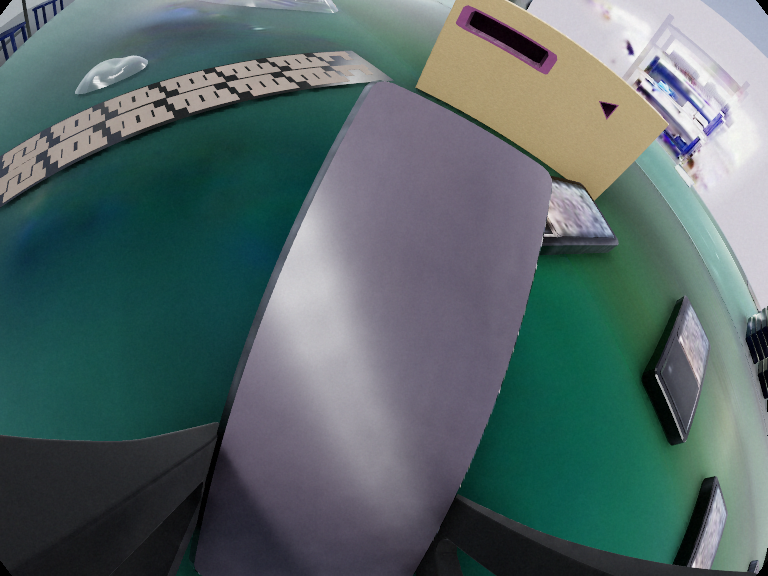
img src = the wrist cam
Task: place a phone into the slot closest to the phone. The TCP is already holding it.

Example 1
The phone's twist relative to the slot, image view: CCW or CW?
CW

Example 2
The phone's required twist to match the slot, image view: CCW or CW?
CCW

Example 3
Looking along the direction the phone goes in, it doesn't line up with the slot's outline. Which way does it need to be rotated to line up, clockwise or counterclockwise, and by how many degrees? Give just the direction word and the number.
counterclockwise 5

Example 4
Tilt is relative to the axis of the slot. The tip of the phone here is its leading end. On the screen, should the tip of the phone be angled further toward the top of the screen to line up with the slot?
No

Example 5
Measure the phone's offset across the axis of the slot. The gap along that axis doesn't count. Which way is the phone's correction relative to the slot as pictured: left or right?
Right

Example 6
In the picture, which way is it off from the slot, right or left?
left

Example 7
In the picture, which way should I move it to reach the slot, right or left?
right

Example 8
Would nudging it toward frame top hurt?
No
